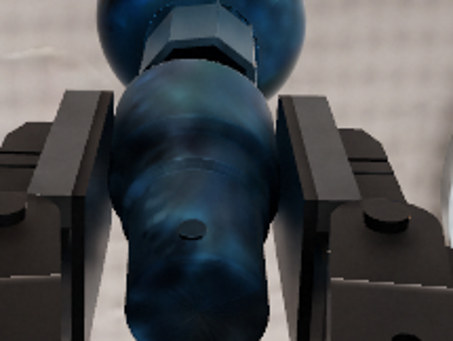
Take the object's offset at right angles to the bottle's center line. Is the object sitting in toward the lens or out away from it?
out
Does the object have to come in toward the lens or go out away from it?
in
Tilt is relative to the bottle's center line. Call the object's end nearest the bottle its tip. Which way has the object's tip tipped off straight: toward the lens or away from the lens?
Toward the lens, by 8°.
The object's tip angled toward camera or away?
toward
